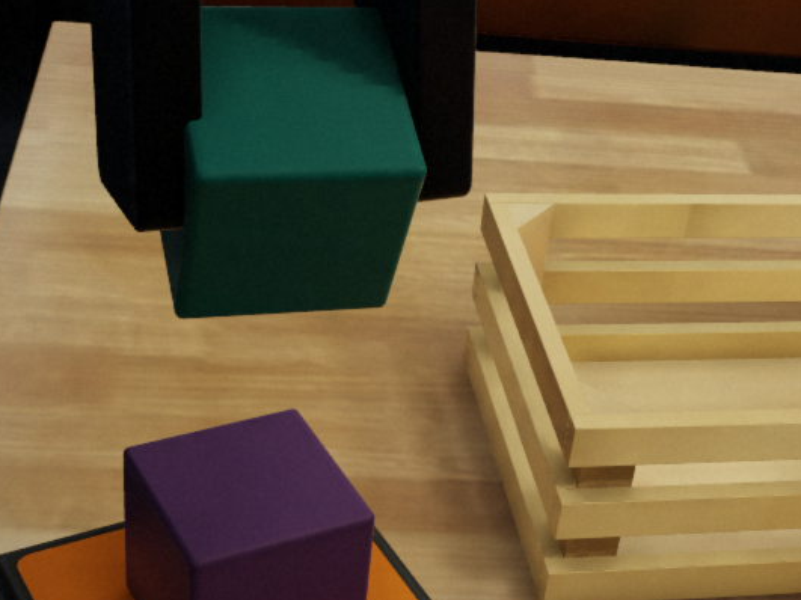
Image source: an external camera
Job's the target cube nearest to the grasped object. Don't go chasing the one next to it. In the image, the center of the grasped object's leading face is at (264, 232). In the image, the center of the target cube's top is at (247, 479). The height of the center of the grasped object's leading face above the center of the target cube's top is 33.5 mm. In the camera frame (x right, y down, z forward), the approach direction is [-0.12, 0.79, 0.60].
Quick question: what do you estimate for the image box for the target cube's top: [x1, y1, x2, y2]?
[119, 403, 379, 566]

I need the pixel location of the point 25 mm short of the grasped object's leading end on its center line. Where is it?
(293, 87)

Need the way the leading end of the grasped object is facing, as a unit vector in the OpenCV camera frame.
[-0.24, 0.54, 0.81]

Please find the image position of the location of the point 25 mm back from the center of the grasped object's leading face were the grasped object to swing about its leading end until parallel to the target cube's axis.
(272, 40)

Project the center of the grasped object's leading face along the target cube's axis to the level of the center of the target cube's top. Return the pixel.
(255, 449)

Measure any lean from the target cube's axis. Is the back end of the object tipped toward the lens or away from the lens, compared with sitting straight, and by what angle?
Toward the lens, 19°

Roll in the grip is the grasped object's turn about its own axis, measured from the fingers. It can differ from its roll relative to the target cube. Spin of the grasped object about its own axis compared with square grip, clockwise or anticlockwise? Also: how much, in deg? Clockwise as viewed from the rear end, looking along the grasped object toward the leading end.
clockwise, 5°

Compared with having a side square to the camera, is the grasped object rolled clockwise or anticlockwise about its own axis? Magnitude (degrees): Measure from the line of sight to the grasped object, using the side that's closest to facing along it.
anticlockwise, 19°

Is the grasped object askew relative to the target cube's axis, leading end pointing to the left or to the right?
left

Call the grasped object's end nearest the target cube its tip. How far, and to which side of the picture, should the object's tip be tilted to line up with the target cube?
6° to the right

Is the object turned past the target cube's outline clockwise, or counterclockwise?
clockwise

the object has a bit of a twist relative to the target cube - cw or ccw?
cw

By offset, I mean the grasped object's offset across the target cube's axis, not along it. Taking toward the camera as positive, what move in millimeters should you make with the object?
6.4 mm

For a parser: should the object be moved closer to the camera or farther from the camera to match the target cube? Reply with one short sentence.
It should be moved closer to the camera.

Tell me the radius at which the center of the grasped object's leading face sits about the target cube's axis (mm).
6.4 mm
